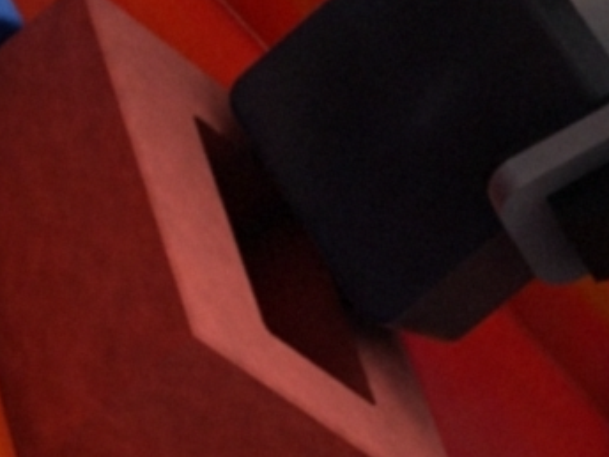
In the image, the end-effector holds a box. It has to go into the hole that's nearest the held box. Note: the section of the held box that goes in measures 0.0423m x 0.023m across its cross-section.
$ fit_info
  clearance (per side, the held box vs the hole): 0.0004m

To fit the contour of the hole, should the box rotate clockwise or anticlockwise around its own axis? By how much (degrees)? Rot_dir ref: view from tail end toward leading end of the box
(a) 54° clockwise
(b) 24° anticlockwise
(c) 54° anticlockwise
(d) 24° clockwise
d

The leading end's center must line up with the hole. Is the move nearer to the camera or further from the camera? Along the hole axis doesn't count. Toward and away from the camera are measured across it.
nearer

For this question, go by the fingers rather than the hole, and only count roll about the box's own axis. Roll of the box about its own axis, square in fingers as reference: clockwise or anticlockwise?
anticlockwise

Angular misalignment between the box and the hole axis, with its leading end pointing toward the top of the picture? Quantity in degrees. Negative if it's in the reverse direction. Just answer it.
-2

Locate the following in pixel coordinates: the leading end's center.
[330, 224]

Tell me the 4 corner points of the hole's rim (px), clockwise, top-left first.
[191, 111], [301, 193], [379, 410], [265, 330]

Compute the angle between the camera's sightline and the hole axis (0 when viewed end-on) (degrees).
72°

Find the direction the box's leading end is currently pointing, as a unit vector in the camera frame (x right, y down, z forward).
[-0.73, 0.61, 0.33]

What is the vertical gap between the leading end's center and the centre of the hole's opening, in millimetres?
3.1 mm

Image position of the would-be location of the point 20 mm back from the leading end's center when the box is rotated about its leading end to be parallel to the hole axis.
[441, 136]

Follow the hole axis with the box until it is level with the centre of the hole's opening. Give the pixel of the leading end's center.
[313, 238]

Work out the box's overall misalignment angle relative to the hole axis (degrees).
2°
